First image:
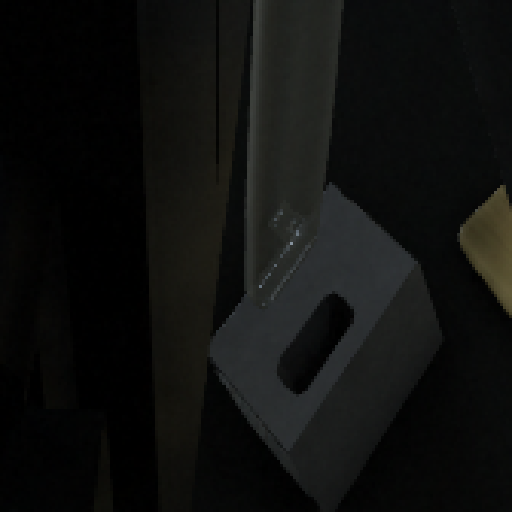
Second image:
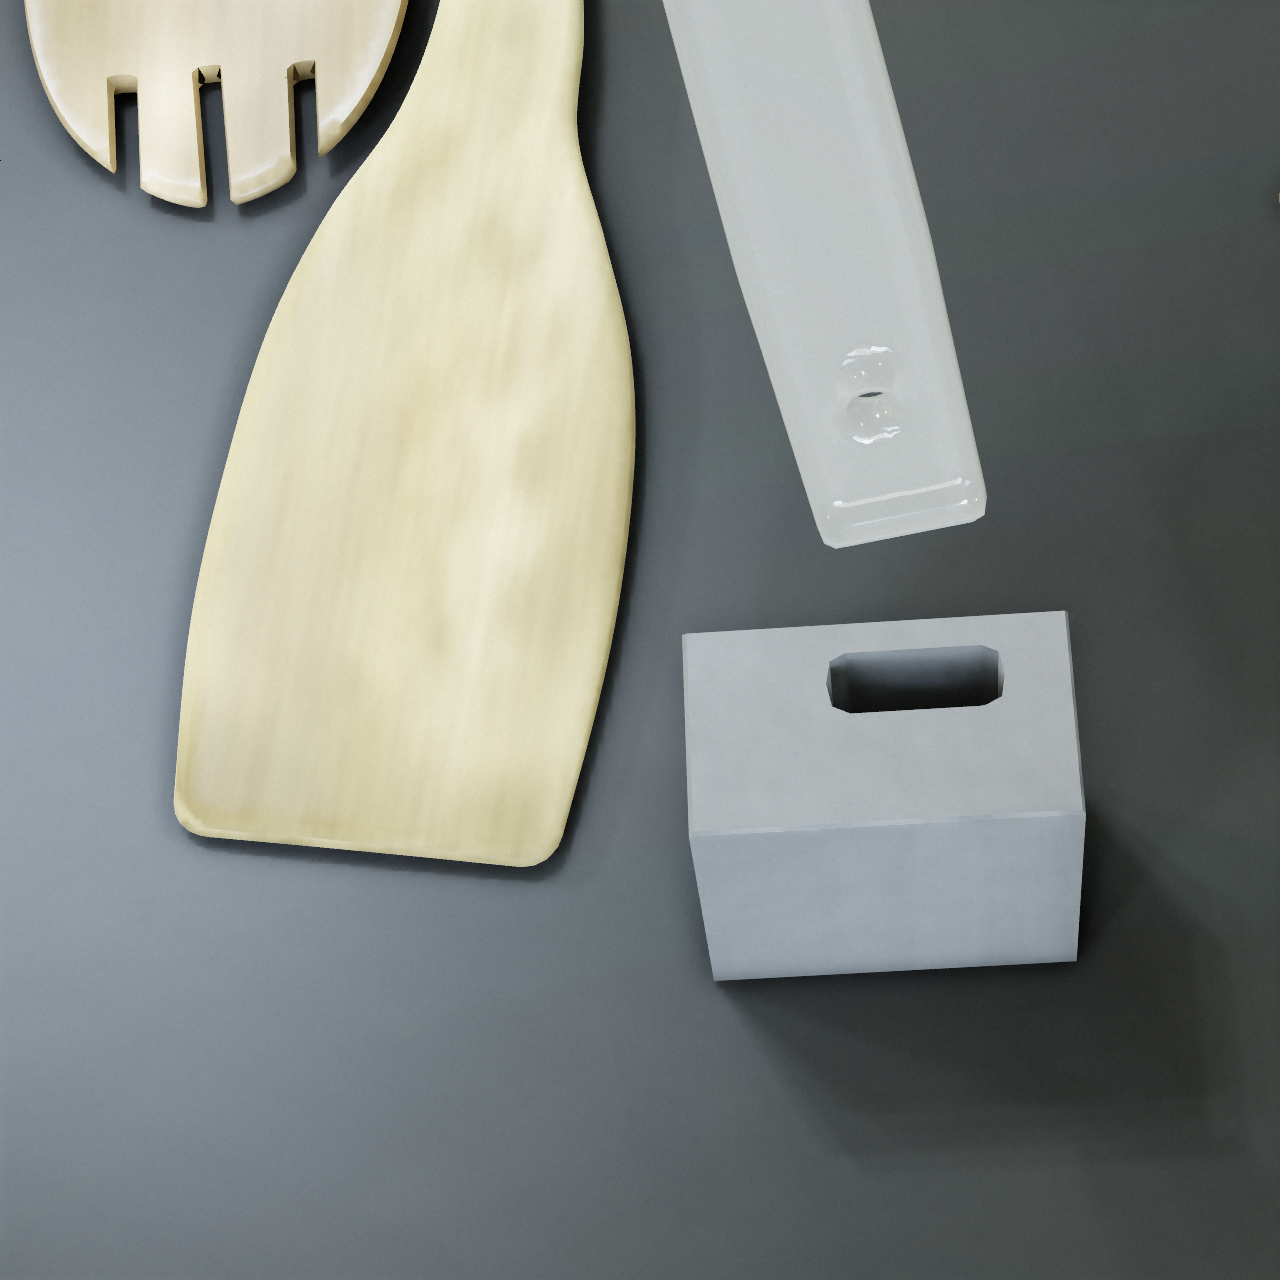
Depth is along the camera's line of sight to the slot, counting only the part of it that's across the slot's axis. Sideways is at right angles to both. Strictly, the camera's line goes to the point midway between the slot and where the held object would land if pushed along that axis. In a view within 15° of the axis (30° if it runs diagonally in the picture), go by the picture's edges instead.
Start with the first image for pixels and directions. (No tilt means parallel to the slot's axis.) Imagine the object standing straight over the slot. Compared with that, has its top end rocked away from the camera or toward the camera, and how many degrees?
Toward the camera, 8 degrees.
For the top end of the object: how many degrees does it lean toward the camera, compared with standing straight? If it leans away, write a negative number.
+8°
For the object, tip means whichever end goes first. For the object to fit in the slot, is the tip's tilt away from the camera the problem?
Yes
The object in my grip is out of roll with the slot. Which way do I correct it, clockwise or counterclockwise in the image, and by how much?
Clockwise, by 4°.
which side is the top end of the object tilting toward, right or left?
right
